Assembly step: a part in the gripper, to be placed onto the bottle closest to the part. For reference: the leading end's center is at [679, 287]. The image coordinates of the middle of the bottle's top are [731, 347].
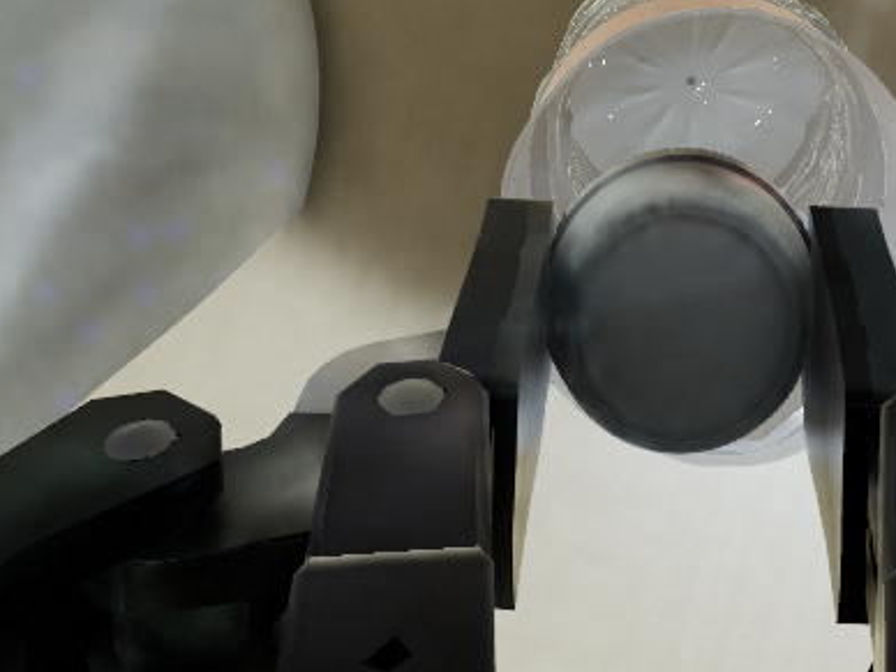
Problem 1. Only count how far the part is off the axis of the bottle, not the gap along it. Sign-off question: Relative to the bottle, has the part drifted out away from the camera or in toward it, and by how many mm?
In toward the camera, 10 mm
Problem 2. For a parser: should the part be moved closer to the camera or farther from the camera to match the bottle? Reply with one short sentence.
It should be moved farther from the camera.
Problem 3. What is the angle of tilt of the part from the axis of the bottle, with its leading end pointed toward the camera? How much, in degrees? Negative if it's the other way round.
1
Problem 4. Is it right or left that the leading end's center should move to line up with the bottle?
right
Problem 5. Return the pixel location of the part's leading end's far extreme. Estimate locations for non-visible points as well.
[697, 428]
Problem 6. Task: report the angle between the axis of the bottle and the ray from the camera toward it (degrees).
20
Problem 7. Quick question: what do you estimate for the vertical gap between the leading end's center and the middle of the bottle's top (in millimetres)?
9
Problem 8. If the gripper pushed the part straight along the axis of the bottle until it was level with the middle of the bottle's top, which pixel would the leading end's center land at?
[677, 263]
